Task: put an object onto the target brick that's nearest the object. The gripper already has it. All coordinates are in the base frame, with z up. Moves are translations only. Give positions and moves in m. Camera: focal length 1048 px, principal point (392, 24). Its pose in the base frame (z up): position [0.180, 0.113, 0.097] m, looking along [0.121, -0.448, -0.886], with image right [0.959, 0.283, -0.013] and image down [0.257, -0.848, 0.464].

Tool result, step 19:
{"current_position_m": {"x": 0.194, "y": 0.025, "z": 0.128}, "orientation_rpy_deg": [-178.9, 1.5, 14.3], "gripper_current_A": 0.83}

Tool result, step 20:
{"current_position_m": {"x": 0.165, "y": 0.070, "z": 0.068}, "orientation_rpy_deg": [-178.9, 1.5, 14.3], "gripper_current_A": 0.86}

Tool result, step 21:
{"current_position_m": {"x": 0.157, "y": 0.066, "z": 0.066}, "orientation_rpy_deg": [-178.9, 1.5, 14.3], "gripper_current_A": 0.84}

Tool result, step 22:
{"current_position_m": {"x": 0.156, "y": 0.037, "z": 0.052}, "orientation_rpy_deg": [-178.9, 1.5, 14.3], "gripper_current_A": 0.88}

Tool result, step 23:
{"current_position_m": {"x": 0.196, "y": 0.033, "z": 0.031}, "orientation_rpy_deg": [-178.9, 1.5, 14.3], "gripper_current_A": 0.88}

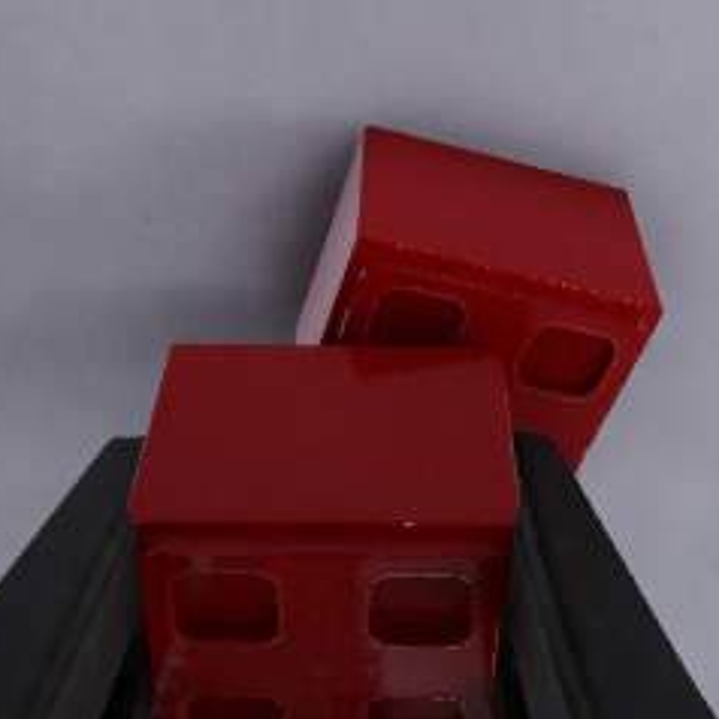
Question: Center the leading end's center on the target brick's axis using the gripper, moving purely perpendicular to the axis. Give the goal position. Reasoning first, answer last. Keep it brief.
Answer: Now at {"x": 0.196, "y": 0.033, "z": 0.031}
Move by {"x": 0.011, "y": 0.009, "z": 0.000}
x: 0.196 + 0.011 = 0.207
y: 0.033 + 0.009 = 0.042
z: 0.031 + 0.000 = 0.031
=> {"x": 0.207, "y": 0.042, "z": 0.031}
